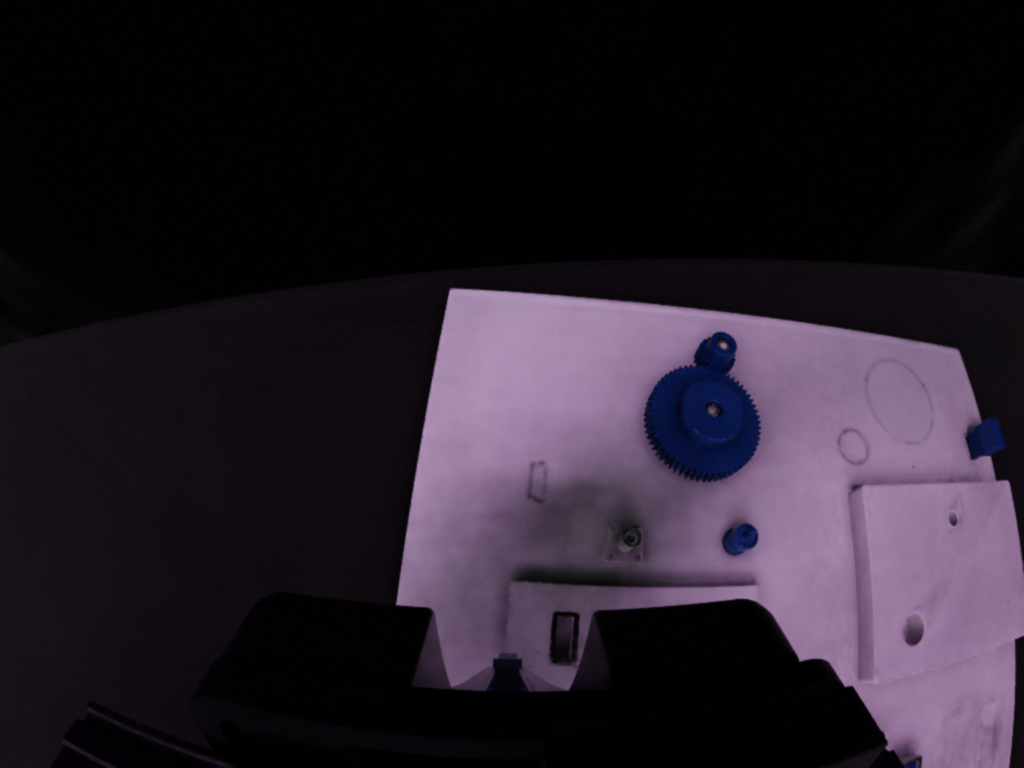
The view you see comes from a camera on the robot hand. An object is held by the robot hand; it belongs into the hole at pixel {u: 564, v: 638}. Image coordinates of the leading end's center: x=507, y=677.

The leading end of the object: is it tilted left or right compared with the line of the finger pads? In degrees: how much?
right, 1°
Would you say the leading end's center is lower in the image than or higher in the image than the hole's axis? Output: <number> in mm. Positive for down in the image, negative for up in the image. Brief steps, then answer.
Leading end at x=507, y=677, hole at x=564, y=638
Gap along the axis ≈ 38.2 mm
Pushed straight in, it lands at x=508, y=668
Its miss has a component of 29.4 px down in the image
Scale that way ≈ 2.27 px/mm
Offset = 29.4 / 2.27 = 13.0 mm
Final answer: 13.0
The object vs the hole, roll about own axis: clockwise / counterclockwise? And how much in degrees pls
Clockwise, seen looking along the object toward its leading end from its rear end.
counterclockwise, 4°
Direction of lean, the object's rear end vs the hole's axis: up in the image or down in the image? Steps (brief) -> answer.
Leading end at x=507, y=677
10 mm back along its center line: x=507, y=687
If it were straight, that would be at x=507, y=680
The difference has a component of 6.6 px down in the image
At about 2.88 px/mm, that's 6.6 / 2.88 = 2.3 mm
Its rear end leans asin(2.3 / 10) = 13° that way, so its leading end points up in the image
Final answer: down
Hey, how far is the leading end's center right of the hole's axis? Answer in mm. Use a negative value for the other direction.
-23.4
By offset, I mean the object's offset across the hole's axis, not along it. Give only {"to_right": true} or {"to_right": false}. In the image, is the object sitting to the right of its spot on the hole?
{"to_right": false}
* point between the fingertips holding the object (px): x=504, y=677
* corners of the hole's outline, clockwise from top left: x=557, y=616, x=574, y=616, x=571, y=660, x=553, y=659
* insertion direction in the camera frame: [0.00, 0.47, 0.88]
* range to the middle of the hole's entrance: 21.8 cm
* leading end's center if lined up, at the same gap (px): x=575, y=640
